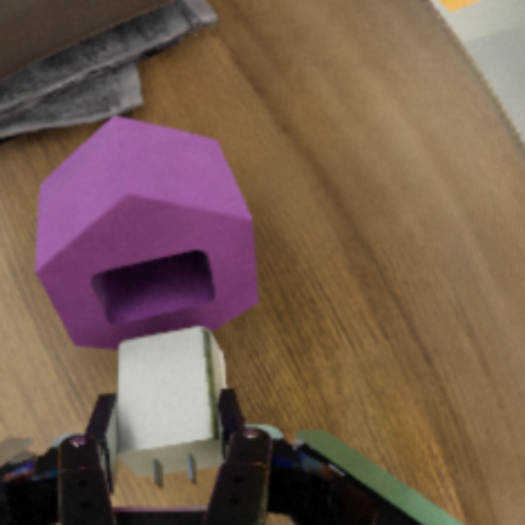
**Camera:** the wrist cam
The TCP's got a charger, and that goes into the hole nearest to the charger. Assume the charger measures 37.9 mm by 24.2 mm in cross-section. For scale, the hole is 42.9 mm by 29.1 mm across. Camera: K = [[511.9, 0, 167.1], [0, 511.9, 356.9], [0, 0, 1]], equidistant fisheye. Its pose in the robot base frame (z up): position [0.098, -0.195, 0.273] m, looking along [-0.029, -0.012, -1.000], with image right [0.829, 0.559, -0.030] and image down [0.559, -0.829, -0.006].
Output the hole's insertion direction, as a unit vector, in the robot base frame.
[-0.59, 0.57, -0.58]
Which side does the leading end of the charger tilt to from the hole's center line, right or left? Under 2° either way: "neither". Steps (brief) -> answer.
Leading end at [171, 349]
50 mm back along its center line: [174, 464]
If it were straight, that would be at [193, 463]
The difference has a component of 19.5 px left
At about 2.89 px/mm, that's 19.5 / 2.89 = 6.7 mm
Its rear end leans asin(6.7 / 50) = 8° that way, so its leading end points right
So: right
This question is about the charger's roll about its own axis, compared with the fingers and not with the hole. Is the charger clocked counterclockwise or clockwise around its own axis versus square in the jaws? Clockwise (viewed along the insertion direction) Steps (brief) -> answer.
Across its leading end, its midline runs from [127, 359] to [217, 339]
Square in the fingers, that would run from [124, 351] to [218, 347]
So it's rolled about 17° counterclockwise
So: counterclockwise
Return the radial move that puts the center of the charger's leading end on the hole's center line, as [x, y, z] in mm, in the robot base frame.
[-12.5, 11.0, 23.4]
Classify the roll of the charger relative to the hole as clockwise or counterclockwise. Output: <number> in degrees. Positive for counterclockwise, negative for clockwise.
9
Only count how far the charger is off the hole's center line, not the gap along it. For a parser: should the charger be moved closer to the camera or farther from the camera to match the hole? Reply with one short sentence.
It should be moved closer to the camera.
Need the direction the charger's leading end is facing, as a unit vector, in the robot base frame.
[-0.48, 0.65, -0.59]
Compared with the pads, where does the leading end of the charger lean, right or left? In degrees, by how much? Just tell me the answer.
0°
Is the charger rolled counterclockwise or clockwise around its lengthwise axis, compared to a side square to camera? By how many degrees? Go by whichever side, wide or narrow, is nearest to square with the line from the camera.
counterclockwise, 18°
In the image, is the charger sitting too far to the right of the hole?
Yes
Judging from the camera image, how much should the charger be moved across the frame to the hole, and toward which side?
1.6 mm toward the left
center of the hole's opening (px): [155, 288]
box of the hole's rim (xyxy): [87, 246, 216, 326]
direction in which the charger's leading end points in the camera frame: [-0.01, -0.80, 0.59]
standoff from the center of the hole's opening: 7.1 mm
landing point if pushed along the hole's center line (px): [168, 335]
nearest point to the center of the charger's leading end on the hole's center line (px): [157, 302]
